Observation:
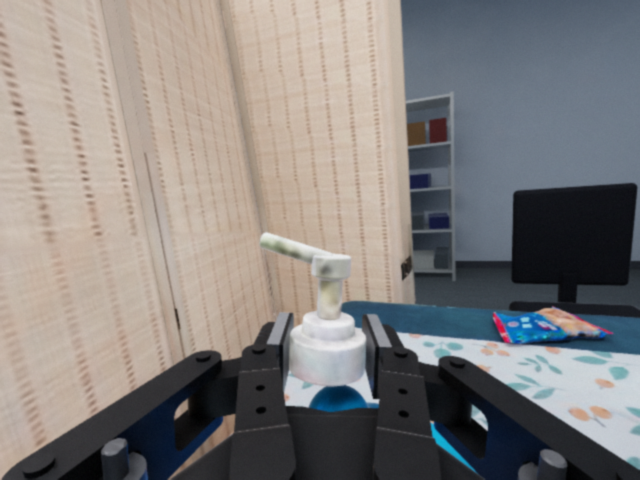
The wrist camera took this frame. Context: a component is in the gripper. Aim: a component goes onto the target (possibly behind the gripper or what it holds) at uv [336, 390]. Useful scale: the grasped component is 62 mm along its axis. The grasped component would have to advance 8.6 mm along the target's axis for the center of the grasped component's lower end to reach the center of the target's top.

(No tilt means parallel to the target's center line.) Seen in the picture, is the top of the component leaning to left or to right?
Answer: right

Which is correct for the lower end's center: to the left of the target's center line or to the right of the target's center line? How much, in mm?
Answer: 3.6 mm left

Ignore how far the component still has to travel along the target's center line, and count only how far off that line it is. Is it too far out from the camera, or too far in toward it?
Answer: Too far out from the camera, 5.8 mm.

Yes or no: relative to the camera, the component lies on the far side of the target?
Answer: Yes

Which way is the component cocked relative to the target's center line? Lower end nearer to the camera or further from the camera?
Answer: Nearer

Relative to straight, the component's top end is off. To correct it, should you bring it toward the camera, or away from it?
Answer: toward

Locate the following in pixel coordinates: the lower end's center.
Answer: [326, 367]

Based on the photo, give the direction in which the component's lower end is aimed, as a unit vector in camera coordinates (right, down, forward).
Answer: [-0.05, 1.00, 0.06]

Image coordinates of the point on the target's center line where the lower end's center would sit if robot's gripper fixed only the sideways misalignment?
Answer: [334, 373]

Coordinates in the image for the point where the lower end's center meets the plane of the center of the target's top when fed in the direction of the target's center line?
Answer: [328, 383]
